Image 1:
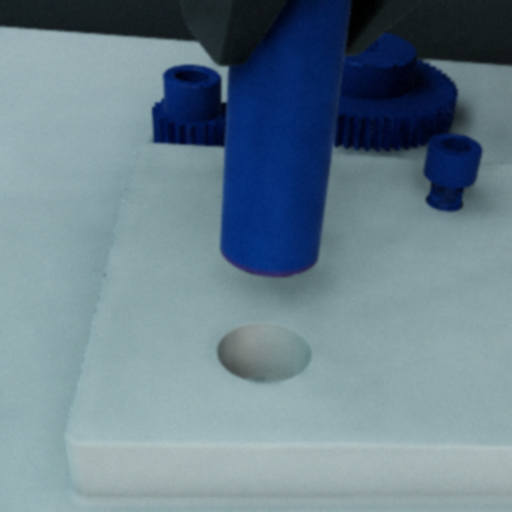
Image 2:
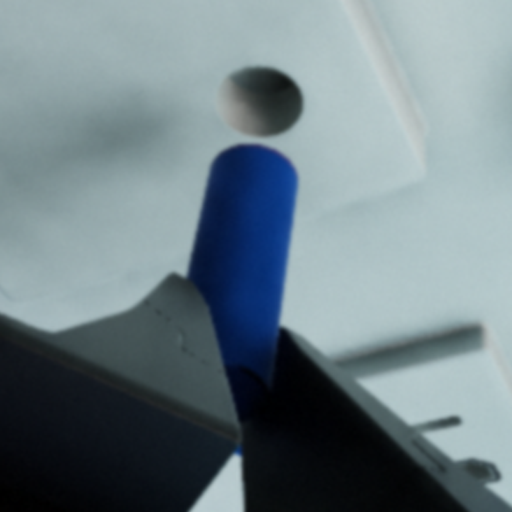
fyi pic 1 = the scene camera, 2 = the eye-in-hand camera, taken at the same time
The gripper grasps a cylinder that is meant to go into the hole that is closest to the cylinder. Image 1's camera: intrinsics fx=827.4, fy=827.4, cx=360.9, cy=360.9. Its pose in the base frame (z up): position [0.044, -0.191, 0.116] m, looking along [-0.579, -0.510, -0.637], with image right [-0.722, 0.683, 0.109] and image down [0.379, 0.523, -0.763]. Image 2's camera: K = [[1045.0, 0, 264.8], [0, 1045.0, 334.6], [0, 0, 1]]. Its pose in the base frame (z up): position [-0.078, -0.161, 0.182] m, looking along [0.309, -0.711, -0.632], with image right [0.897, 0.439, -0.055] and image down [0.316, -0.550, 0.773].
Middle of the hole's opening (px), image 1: (264, 350)
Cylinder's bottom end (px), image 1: (269, 252)
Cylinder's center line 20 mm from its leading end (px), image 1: (279, 137)
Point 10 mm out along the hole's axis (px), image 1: (266, 306)
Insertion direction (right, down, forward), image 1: [-0.11, 0.76, 0.64]
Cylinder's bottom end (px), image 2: (254, 177)
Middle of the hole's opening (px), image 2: (259, 103)
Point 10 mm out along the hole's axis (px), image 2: (256, 137)
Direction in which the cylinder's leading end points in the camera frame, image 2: [0.11, -0.76, 0.64]
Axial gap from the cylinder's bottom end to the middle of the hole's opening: 21 mm
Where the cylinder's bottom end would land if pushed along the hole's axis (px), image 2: (260, 102)
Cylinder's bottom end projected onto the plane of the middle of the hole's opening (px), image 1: (265, 352)

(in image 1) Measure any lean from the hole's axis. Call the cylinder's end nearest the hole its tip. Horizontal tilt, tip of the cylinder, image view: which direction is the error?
Left

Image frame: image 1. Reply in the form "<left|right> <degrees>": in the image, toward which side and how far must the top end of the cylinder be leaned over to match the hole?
left 2

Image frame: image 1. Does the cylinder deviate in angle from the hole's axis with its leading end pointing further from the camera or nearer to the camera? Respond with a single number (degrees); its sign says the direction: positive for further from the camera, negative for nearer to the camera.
-3
